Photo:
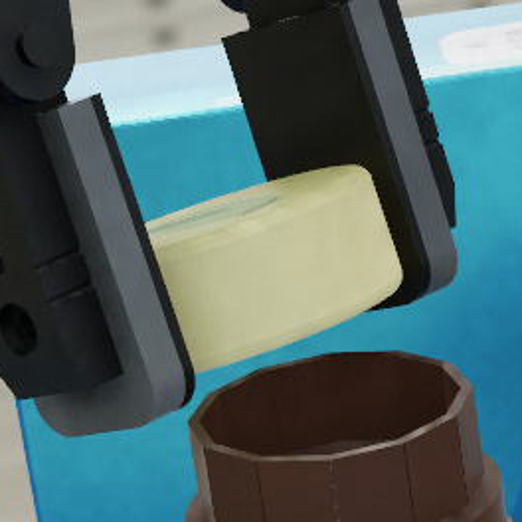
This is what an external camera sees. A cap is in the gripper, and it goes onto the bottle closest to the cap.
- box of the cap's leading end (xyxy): [93, 279, 405, 392]
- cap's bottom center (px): (248, 335)

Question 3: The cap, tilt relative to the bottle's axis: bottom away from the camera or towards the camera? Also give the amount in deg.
towards, 12°
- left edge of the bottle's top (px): (187, 425)
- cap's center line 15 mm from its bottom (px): (209, 217)
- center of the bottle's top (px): (329, 403)

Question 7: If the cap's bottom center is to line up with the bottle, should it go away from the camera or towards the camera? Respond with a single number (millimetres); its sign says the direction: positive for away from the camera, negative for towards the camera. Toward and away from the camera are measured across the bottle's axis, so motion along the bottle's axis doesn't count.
-7.0

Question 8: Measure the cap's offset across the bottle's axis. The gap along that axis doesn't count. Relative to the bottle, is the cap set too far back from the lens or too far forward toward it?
Too far back from the lens, 7.0 mm.
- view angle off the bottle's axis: 68°
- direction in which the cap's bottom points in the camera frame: [0.32, 0.94, 0.11]
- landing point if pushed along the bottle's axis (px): (257, 392)

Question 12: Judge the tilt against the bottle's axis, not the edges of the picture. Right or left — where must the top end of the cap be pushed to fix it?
It must be pushed to the right.

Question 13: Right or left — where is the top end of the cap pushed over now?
It is pushed over to the left.
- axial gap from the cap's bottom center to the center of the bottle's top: 7.5 mm
